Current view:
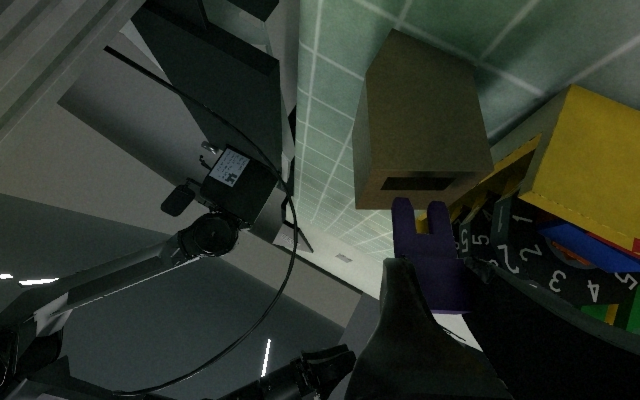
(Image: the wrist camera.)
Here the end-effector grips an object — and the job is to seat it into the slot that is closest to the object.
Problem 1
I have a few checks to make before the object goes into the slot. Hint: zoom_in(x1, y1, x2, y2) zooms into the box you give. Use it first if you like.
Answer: zoom_in(320, 170, 510, 360)
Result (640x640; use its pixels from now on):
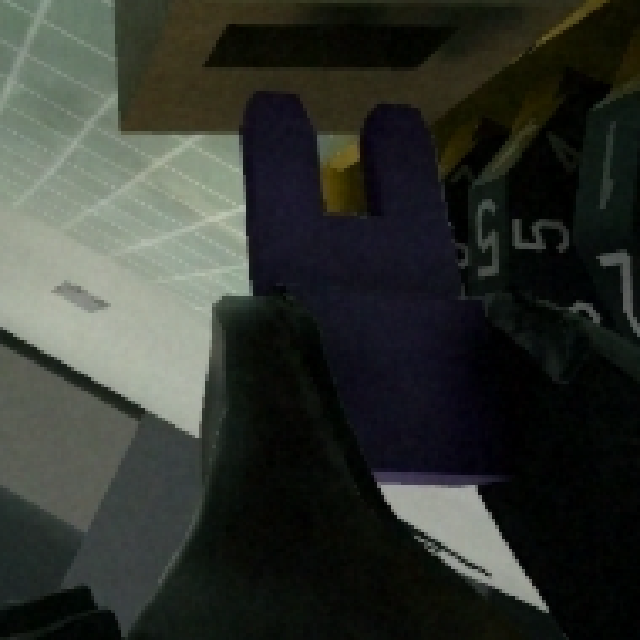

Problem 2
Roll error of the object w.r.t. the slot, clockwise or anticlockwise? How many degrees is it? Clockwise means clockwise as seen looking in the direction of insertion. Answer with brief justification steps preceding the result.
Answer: Across its leading end, its midline runs from (247, 92) to (416, 110)
Matched to the slot, that would run from (243, 98) to (422, 105)
So it's rolled about 8° clockwise
Final answer: 8 degrees clockwise

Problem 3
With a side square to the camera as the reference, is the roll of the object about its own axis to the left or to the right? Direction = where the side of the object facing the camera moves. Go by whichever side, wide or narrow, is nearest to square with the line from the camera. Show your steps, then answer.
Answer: Across its leading end, its midline runs from (247, 92) to (416, 110)
Square to the camera, that would run from (241, 112) to (429, 90)
So it's rolled about 29° to the right
Final answer: right

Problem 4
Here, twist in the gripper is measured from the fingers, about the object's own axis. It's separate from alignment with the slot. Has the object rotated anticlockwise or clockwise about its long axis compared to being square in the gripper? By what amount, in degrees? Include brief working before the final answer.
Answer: Across its leading end, its midline runs from (247, 92) to (416, 110)
Square in the fingers, that would run from (243, 98) to (422, 105)
So it's rolled about 9° clockwise
Final answer: 9 degrees clockwise

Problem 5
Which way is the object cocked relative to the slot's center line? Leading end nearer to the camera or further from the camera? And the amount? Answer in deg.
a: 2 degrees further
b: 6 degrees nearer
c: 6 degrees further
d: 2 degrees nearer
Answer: c

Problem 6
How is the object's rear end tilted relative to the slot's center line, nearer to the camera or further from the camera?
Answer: nearer

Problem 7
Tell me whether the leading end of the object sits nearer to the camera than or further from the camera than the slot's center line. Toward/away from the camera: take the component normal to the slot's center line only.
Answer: further

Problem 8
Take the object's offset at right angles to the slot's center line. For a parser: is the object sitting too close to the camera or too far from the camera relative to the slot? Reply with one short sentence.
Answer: It is too far from the camera.
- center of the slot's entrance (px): (326, 47)
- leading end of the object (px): (333, 101)
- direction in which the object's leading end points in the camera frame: [0.03, -0.90, 0.44]
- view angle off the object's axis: 65 degrees
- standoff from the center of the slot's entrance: 5.2 mm
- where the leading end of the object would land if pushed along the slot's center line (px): (328, 65)
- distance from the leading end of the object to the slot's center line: 6.4 mm
